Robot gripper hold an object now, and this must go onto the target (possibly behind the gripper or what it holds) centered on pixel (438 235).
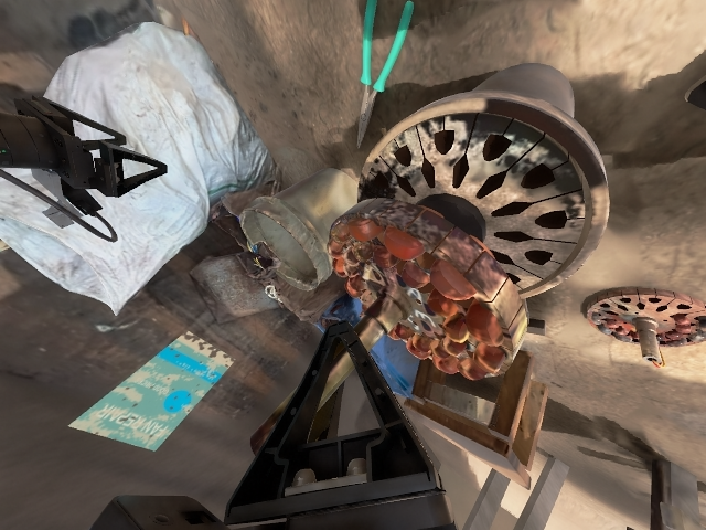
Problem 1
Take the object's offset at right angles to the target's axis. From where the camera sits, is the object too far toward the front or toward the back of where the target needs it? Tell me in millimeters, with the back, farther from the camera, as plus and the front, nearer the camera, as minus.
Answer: +10.8 mm
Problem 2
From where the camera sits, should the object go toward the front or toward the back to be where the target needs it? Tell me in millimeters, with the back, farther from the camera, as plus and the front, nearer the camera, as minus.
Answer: -10.8 mm
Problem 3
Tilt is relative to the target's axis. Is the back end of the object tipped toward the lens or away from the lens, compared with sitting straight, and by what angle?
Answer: Away from the lens, 8°
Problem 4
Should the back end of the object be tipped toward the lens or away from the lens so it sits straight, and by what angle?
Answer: Toward the lens, 8°
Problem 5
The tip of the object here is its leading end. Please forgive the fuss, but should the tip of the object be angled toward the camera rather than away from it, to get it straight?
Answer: No
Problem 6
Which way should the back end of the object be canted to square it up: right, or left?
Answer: It should be canted right.
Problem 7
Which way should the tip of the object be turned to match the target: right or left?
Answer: Left
